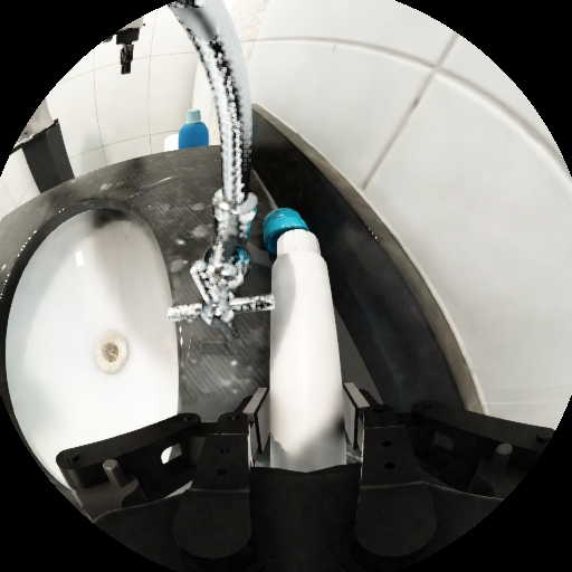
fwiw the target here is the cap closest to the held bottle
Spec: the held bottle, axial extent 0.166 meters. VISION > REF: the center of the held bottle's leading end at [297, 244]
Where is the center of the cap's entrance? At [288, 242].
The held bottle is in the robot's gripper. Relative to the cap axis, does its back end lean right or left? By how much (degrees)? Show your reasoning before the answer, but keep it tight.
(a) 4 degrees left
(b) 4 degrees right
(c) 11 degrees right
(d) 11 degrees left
Leading end at [297, 244]
50 mm back along its center line: [301, 298]
If it were straight, that would be at [316, 300]
The difference has a component of 14.2 px left
At about 1.48 px/mm, that's 14.2 / 1.48 = 9.6 mm
Its back end leans asin(9.6 / 50) = 11° that way, so its leading end points right
Final answer: d

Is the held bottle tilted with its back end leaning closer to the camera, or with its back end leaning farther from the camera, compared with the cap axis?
closer

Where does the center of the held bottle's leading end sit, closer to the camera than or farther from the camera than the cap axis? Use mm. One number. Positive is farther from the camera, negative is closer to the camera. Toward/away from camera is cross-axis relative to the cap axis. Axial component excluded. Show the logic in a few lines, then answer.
Leading end at [297, 244], cap at [288, 242]
Gap along the axis ≈ 7.5 mm
Pushed straight in, it lands at [295, 237]
Its miss has a component of 2.1 px closer to the camera
Scale that way ≈ 0.73 px/mm
Offset = 2.1 / 0.73 = 2.9 mm
Final answer: -2.9

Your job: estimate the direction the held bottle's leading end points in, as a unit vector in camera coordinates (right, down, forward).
[-0.02, -0.84, 0.55]

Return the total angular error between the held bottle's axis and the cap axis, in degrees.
14
